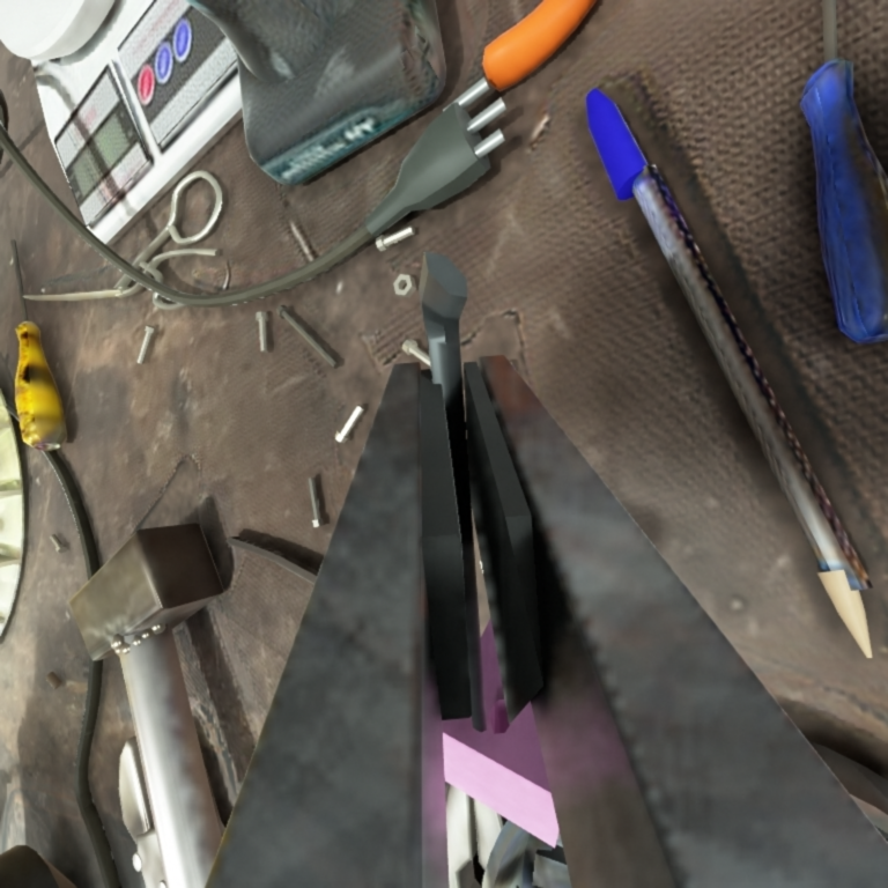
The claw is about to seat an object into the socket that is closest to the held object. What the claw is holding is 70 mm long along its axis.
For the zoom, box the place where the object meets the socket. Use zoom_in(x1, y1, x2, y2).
zoom_in(350, 560, 600, 810)
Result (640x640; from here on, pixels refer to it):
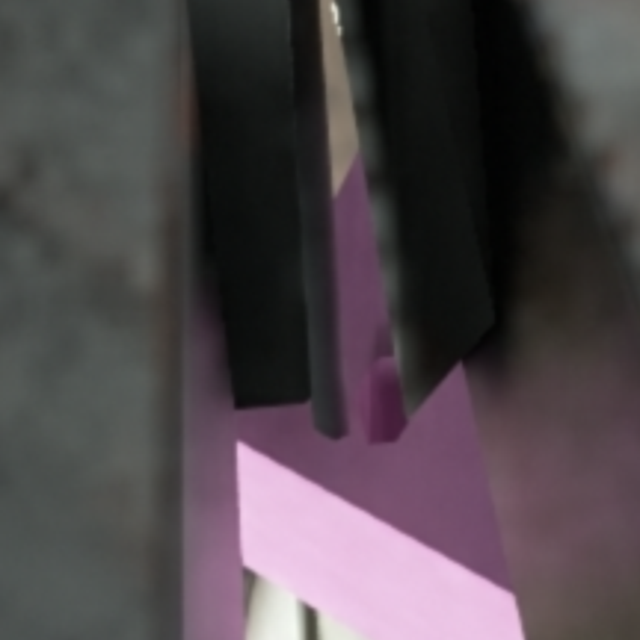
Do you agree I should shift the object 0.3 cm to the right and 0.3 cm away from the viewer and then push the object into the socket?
Not yet. Tilt the object's rear end 3 degrees to the right and 25 degrees toward the viewer, pivoting on its leading end. Then make that move, and push it straight in.
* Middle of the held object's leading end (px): (340, 438)
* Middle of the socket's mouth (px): (387, 397)
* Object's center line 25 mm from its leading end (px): (301, 79)
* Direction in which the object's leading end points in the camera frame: [0.11, 0.98, 0.19]
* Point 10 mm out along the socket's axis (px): (385, 322)
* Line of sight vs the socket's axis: 23 degrees
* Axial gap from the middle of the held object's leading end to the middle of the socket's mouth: 0.1 cm
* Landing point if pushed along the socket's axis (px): (340, 445)
